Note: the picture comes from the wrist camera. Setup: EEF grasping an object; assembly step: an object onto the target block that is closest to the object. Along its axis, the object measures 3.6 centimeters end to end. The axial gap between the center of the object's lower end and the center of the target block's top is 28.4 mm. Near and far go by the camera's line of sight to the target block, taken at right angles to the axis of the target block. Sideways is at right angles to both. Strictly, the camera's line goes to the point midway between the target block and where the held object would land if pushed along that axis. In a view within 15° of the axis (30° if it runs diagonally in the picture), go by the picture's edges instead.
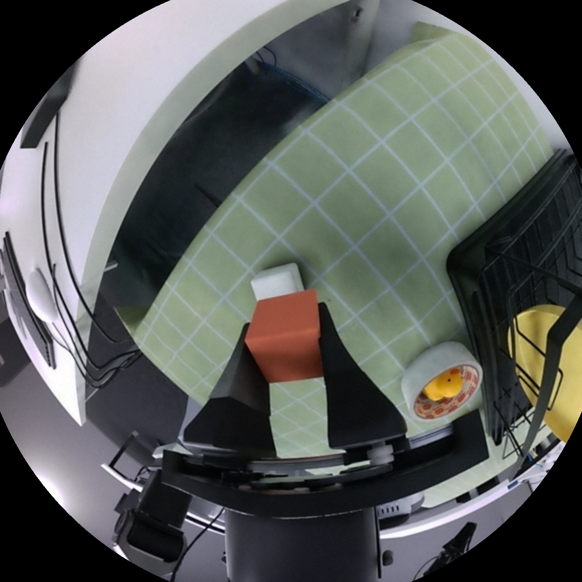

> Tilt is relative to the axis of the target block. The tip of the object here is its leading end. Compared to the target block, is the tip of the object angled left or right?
Left.
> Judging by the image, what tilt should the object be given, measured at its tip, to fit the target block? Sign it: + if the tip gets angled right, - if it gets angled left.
8°
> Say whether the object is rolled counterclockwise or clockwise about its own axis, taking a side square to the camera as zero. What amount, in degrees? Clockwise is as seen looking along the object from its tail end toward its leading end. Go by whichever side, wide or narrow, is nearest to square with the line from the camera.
18 degrees counterclockwise
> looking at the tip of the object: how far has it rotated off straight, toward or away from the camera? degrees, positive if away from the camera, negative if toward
-7°
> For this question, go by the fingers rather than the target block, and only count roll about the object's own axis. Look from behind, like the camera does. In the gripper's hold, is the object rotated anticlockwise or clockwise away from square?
It's rotated clockwise by 6 degrees.
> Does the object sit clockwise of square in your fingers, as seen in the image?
Yes
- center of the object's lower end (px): (293, 317)
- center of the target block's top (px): (276, 295)
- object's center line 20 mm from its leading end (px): (291, 339)
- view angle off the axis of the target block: 25 degrees
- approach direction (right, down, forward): [0.14, -0.34, 0.93]
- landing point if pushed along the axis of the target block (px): (298, 299)
